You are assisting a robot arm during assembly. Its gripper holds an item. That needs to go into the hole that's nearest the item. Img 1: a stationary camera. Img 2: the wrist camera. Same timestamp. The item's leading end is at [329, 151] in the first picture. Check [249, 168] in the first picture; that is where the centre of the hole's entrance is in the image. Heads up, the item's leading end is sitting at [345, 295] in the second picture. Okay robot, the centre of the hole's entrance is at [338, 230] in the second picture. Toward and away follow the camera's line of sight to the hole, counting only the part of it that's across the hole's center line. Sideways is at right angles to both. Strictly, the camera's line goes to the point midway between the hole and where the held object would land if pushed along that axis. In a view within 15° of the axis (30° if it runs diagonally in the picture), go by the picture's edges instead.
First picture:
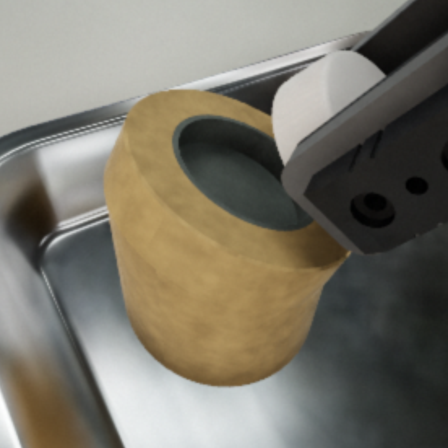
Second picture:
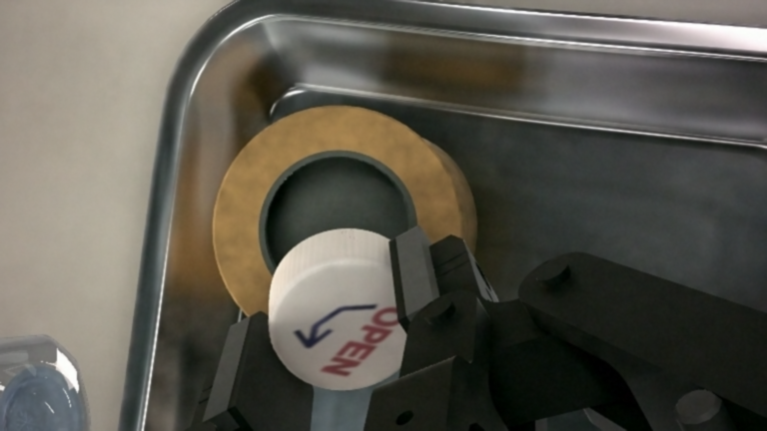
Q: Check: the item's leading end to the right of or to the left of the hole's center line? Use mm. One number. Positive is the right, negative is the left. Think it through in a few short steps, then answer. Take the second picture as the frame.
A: Leading end at [345, 295], hole at [338, 230]
Gap along the axis ≈ 16.4 mm
Pushed straight in, it lands at [343, 286]
Its miss has a component of 4.3 px to the right
Scale that way ≈ 4.37 px/mm
Offset = 4.3 / 4.37 = 1.0 mm
Answer: 1.0
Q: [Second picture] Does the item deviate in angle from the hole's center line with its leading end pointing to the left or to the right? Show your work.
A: Leading end at [345, 295]
10 mm back along its center line: [348, 322]
If it were straight, that would be at [346, 302]
The difference has a component of 1.3 px to the right
At about 5.0 px/mm, that's 1.3 / 5.0 = 0.3 mm
Its rear end leans asin(0.3 / 10) = 2° that way, so its leading end points to the left
Answer: left
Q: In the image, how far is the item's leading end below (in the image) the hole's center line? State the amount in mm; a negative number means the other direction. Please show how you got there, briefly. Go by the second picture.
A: Leading end at [345, 295], hole at [338, 230]
Gap along the axis ≈ 16.4 mm
Pushed straight in, it lands at [343, 286]
Its miss has a component of 55.4 px toward the bottom of the picture
Scale that way ≈ 4.35 px/mm
Offset = 55.4 / 4.35 = 12.7 mm
Answer: 12.7
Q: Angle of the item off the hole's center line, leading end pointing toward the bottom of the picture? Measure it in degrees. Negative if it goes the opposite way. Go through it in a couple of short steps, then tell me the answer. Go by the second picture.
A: Leading end at [345, 295]
10 mm back along its center line: [348, 322]
If it were straight, that would be at [346, 302]
The difference has a component of 20.2 px toward the bottom of the picture
At about 4.96 px/mm, that's 20.2 / 4.96 = 4.1 mm
Its rear end leans asin(4.1 / 10) = 24° that way, so its leading end points toward the top of the picture
Answer: -24
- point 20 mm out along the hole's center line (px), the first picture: [294, 96]
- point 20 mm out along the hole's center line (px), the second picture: [341, 237]
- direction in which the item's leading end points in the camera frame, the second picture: [-0.09, -0.45, 0.89]
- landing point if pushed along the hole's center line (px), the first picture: [288, 208]
